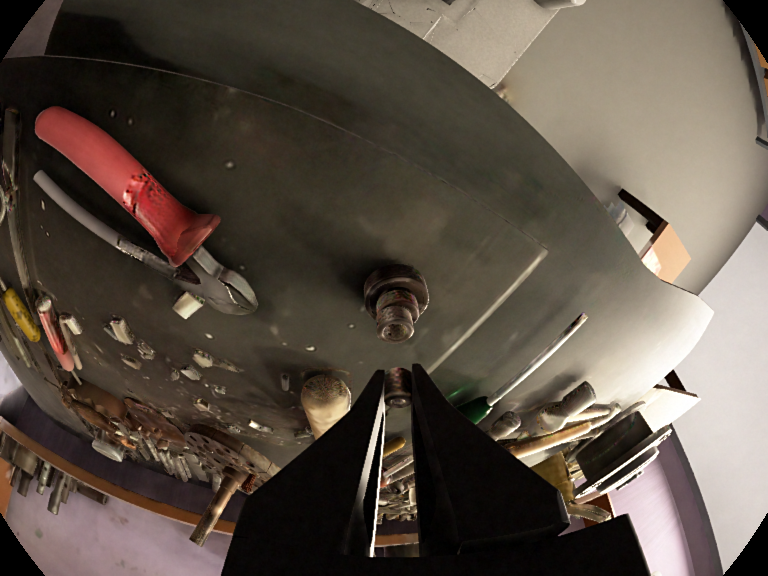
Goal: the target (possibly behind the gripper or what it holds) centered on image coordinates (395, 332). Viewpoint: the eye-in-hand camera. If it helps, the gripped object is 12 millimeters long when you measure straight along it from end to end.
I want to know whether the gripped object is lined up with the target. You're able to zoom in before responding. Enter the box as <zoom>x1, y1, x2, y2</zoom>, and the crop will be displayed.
<zoom>310, 290, 460, 440</zoom>
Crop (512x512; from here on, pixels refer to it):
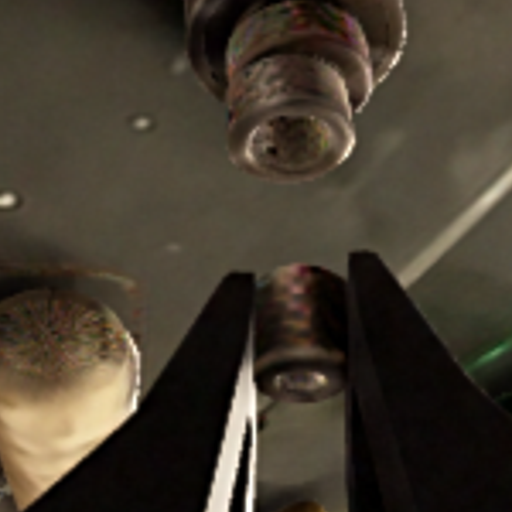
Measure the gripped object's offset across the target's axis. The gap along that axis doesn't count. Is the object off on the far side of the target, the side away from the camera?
Yes
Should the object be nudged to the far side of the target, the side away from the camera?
No
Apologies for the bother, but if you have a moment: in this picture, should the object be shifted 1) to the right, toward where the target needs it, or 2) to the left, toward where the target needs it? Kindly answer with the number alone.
1
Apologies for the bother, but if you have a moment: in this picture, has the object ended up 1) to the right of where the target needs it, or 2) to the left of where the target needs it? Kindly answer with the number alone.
2
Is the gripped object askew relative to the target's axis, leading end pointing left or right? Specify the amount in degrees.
right, 5 degrees
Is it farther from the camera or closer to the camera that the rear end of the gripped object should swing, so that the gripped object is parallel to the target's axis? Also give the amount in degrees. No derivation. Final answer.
closer, 1 degree
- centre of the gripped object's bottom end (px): [301, 288]
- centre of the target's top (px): [291, 146]
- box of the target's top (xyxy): [227, 102, 354, 187]
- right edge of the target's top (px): [355, 138]
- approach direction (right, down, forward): [-0.07, -0.64, 0.76]
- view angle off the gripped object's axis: 57 degrees
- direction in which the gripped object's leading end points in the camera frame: [0.02, -0.66, 0.75]
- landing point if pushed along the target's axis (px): [285, 156]
